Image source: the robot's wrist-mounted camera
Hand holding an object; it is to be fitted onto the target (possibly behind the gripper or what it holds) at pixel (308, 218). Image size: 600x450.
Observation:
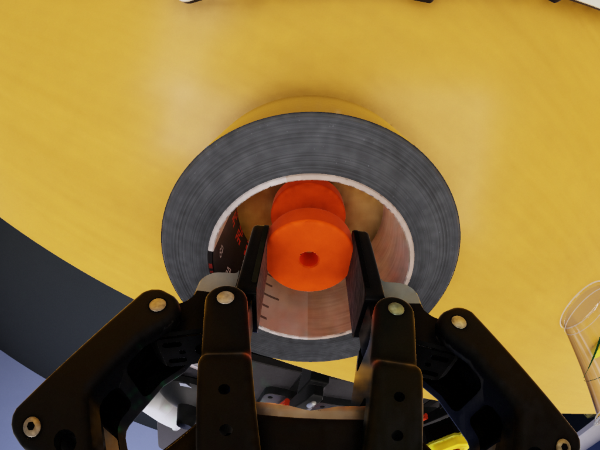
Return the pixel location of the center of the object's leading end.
(309, 244)
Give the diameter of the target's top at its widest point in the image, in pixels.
75
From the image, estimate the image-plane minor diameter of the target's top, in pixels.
66
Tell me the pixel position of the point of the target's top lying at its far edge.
(308, 249)
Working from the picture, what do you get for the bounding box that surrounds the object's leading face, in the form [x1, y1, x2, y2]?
[266, 206, 352, 276]
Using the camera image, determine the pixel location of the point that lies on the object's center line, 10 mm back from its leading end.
(308, 259)
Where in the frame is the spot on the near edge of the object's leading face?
(308, 206)
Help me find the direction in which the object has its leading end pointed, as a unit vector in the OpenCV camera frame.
[0.03, -0.54, 0.84]
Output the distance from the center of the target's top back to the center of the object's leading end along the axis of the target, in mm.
22.5
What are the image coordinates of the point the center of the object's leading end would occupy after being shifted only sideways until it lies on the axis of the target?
(308, 244)
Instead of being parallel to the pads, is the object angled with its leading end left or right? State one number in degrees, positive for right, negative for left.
0
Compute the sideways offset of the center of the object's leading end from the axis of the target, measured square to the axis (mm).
0.4
